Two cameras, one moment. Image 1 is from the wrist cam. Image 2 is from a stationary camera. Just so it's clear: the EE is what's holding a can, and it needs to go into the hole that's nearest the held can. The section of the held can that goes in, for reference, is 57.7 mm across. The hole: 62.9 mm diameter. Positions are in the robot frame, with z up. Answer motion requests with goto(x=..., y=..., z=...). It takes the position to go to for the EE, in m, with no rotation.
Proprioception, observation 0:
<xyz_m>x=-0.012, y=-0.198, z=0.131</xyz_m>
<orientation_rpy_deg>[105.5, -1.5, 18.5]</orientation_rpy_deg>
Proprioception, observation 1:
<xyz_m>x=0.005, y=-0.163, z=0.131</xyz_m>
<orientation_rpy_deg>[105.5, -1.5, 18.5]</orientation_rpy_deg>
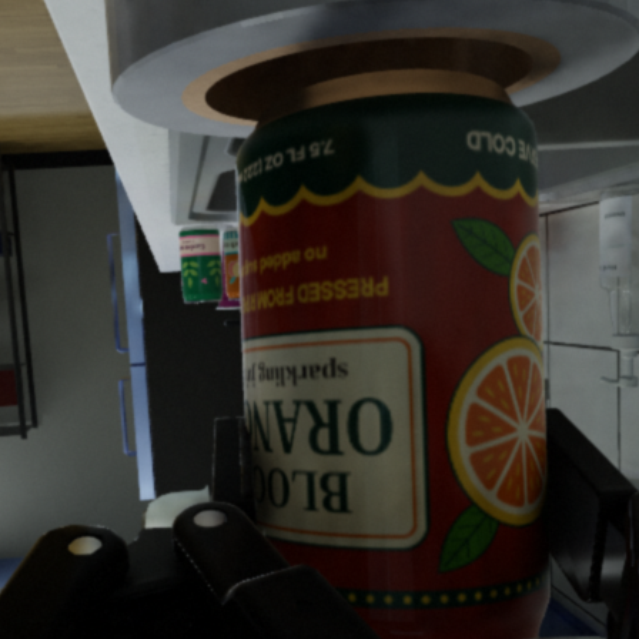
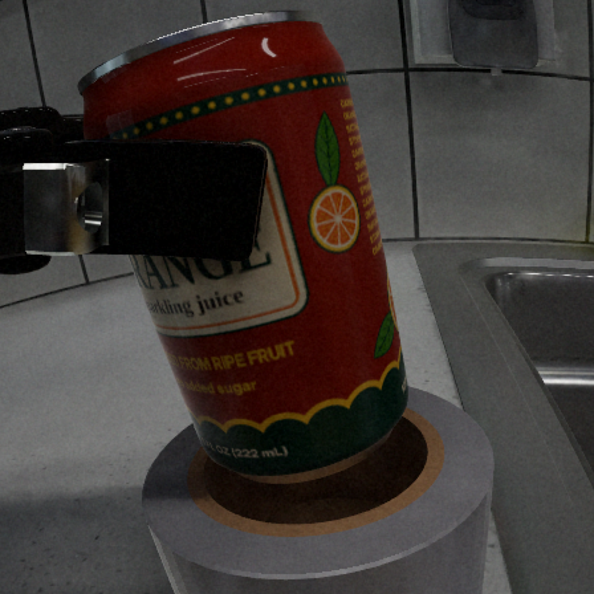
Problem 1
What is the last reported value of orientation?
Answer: [105.5, -1.5, 18.5]

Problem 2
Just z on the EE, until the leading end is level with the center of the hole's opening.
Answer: goto(x=0.005, y=-0.163, z=0.126)
